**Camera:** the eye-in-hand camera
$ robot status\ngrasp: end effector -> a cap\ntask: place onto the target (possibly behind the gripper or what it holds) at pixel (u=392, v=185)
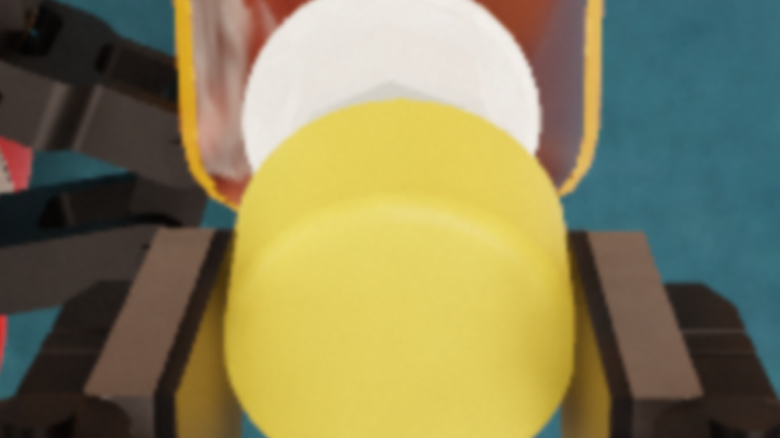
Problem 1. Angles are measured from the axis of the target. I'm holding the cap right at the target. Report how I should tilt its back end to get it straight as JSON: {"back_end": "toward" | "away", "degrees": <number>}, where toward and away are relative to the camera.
{"back_end": "toward", "degrees": 8}

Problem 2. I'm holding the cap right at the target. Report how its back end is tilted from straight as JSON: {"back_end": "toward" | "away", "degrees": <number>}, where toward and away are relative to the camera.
{"back_end": "away", "degrees": 8}

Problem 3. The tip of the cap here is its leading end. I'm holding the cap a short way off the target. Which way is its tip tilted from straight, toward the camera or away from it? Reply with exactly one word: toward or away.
toward

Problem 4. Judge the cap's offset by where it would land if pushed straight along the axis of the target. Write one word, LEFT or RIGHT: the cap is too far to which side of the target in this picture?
RIGHT
